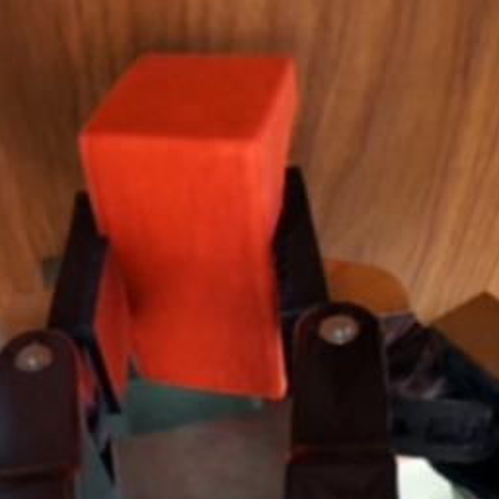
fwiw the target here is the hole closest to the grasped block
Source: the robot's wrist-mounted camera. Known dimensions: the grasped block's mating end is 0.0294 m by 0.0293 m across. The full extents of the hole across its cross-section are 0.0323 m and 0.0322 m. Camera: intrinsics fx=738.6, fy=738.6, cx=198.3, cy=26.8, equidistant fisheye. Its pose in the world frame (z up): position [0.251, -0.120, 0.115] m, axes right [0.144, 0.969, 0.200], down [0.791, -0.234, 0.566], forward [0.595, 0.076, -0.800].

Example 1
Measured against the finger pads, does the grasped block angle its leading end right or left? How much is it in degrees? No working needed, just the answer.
Left, 1 degree

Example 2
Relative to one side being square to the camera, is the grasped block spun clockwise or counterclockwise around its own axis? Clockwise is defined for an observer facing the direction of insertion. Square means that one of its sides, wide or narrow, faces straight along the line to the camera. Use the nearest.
Clockwise

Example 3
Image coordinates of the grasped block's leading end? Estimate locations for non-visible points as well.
(228, 340)

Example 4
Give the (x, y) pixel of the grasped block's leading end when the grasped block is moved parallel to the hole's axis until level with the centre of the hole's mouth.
(230, 356)

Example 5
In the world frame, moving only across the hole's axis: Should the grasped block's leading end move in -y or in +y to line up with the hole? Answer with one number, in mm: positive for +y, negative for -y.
-12

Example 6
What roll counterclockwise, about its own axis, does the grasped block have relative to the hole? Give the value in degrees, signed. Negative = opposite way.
-27

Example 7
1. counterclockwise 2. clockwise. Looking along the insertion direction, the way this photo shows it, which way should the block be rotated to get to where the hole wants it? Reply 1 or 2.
1

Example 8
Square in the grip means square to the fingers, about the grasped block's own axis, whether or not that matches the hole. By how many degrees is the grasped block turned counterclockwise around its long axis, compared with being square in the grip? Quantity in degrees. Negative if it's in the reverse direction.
-17

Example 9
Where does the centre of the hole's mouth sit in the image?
(173, 359)

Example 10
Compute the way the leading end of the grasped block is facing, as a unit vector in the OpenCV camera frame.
[0.12, 0.91, 0.40]

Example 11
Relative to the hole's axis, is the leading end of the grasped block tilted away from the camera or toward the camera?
Toward

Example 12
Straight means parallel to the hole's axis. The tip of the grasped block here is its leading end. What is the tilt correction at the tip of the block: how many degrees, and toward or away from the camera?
13° away from the camera

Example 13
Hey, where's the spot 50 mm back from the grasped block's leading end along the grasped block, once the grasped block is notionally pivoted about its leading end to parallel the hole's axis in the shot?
(204, 184)

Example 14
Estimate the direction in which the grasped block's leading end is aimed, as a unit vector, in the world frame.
[0.97, -0.06, 0.22]

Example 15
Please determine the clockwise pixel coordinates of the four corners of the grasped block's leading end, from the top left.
(182, 285), (310, 298), (283, 403), (138, 382)

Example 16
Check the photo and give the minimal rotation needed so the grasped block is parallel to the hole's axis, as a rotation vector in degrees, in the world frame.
[1, 13, 1]

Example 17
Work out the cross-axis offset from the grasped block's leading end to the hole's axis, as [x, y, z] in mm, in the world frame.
[-0.5, -12.0, -2.4]

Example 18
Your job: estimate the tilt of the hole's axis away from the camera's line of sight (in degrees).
29 degrees

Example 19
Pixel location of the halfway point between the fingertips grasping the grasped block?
(196, 217)

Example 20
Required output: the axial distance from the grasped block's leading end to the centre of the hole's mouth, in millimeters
7 mm
